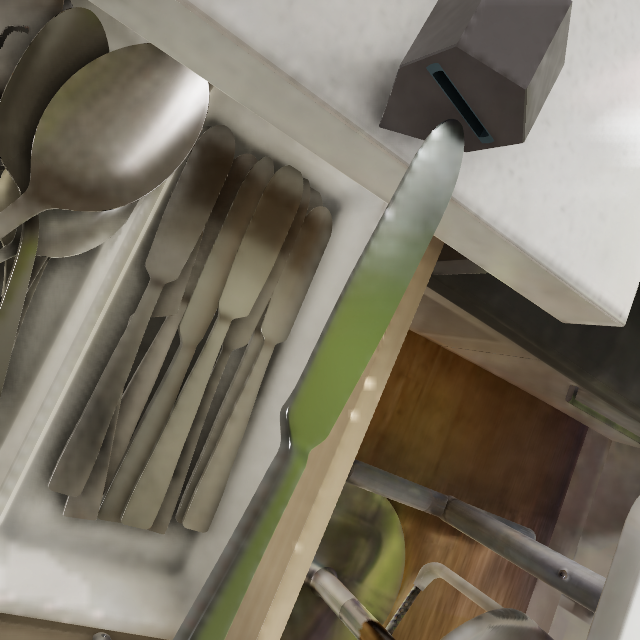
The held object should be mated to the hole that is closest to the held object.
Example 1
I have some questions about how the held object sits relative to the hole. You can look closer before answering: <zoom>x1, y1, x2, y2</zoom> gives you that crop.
<zoom>250, 60, 600, 410</zoom>
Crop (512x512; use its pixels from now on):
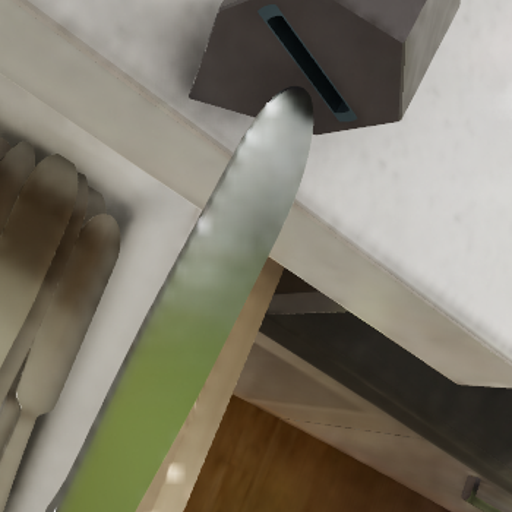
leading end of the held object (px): (308, 97)
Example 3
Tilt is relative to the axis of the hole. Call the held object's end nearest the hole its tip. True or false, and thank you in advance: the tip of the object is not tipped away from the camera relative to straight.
False
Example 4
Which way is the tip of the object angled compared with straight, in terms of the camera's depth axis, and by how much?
Away from the camera, 3°
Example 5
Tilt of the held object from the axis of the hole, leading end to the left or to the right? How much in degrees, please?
left, 1°
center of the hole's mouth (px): (309, 67)
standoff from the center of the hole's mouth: 6 mm
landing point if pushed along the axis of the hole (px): (322, 72)
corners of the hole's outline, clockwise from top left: (265, 19), (280, 14), (351, 111), (335, 114)
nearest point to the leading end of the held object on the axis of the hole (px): (296, 91)
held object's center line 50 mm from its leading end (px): (196, 314)
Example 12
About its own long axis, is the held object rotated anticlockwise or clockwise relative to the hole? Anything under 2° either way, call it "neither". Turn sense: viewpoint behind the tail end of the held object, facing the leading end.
clockwise
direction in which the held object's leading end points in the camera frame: [0.46, -0.85, 0.25]
